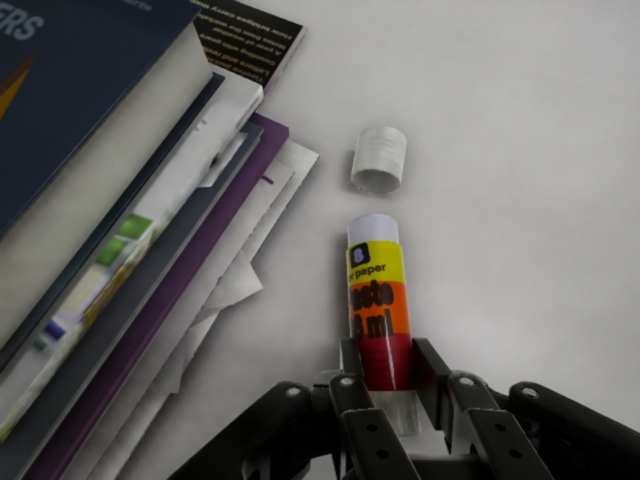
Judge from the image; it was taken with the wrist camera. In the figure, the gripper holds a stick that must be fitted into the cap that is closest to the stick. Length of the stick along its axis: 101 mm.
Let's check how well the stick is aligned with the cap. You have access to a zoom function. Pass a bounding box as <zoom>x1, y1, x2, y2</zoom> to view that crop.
<zoom>220, 150, 520, 450</zoom>
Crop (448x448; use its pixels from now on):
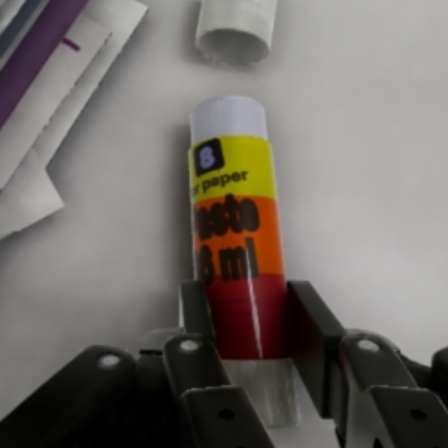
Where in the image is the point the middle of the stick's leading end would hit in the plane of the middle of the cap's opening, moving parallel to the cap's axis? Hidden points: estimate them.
(236, 45)
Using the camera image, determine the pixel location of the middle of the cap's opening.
(231, 48)
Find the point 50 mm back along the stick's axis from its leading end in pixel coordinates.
(237, 246)
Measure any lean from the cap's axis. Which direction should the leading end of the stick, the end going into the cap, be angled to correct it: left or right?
right
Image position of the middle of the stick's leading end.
(226, 108)
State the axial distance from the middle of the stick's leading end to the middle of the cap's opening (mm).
26.5 mm
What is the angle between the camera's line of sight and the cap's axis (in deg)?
61.2°
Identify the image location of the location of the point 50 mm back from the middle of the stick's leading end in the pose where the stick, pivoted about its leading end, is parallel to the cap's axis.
(204, 244)
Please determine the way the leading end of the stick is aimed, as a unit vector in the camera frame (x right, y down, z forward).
[-0.02, -0.93, 0.36]
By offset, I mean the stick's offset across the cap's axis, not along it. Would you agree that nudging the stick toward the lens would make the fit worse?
Yes
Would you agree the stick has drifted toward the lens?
Yes
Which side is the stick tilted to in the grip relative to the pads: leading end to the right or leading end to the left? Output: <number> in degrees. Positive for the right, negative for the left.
-1.3
